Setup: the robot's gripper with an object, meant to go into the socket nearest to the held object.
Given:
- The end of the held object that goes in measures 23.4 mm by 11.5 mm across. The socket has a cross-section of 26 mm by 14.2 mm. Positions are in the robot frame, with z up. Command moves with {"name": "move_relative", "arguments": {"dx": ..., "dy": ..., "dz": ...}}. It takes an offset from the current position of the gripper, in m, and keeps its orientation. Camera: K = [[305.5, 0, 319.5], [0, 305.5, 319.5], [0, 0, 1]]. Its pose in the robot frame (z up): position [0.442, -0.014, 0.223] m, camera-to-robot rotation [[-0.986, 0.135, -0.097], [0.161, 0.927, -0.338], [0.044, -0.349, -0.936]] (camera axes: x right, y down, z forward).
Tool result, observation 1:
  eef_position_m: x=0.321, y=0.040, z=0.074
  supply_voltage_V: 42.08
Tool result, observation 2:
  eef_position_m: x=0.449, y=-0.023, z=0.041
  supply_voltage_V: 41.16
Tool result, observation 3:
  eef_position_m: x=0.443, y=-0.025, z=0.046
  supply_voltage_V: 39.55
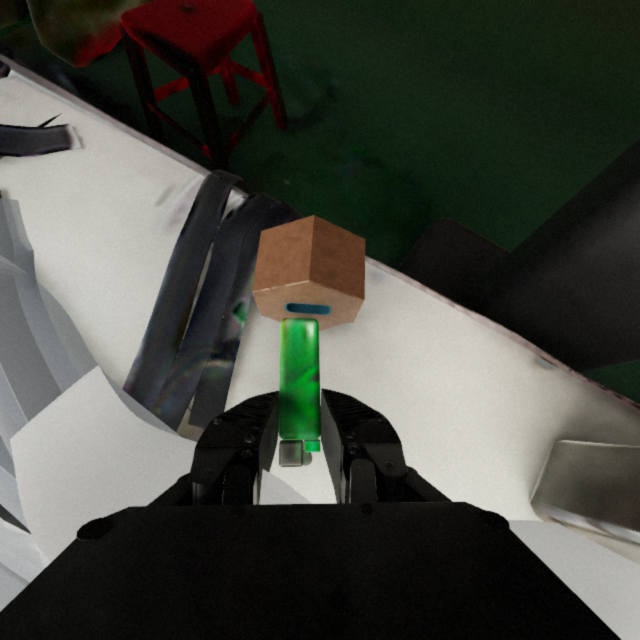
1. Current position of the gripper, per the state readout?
x=0.443, y=-0.025, z=0.046
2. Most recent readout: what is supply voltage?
39.55 V
